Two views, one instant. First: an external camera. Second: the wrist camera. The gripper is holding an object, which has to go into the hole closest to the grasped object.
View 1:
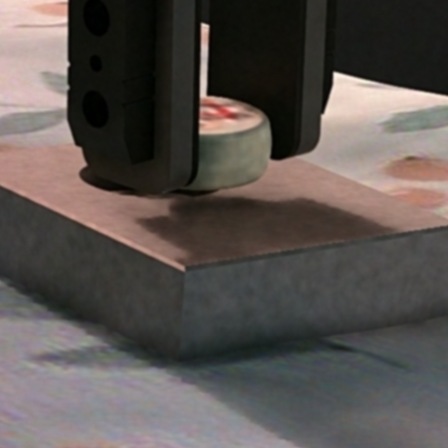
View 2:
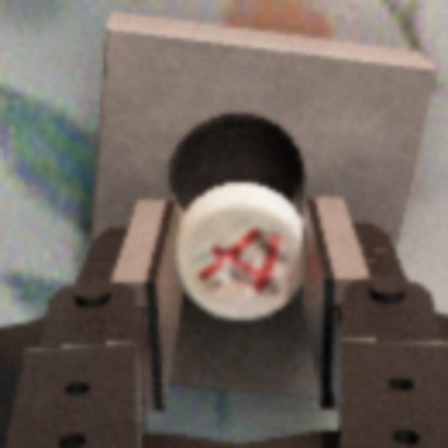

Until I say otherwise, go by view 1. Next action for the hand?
Swing the object's tail end 3° away from the camera, pivoting on its leading end. Move the object 8 mm left and 7 mm away from the camera. Then push it straight in.
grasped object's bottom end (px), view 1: (198, 169)
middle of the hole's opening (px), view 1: (152, 177)
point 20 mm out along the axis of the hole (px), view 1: (159, 67)
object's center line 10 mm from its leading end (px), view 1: (200, 115)
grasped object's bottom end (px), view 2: (241, 241)
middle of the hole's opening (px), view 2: (236, 180)
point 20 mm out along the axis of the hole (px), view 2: (242, 219)
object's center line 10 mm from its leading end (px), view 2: (241, 264)
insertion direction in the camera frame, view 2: [-0.05, -0.39, 0.92]
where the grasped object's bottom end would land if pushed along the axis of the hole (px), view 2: (240, 233)
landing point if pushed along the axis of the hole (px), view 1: (197, 191)
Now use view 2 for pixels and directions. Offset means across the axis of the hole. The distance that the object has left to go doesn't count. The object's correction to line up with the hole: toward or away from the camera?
Toward
